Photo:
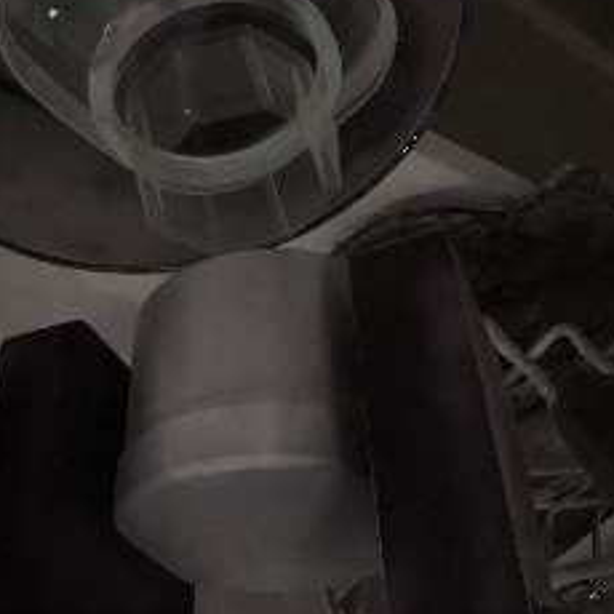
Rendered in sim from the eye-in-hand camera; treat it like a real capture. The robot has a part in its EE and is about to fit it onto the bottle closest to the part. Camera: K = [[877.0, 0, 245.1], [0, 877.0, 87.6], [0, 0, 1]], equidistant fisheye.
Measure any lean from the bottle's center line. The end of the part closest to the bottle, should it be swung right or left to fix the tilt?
It should be swung left.

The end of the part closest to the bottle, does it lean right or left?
It leans right.

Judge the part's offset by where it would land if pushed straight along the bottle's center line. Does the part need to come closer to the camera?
Yes.

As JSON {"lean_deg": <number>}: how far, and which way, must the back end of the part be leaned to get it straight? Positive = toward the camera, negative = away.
{"lean_deg": -3}

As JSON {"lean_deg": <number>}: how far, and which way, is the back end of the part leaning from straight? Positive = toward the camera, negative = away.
{"lean_deg": 3}
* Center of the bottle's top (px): [241, 182]
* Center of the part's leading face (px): [270, 338]
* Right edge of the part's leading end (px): [406, 320]
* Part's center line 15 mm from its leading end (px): [274, 494]
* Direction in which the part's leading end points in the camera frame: [0.00, -0.59, 0.81]
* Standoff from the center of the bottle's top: 9.0 mm
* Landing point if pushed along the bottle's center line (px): [251, 261]
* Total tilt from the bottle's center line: 10°
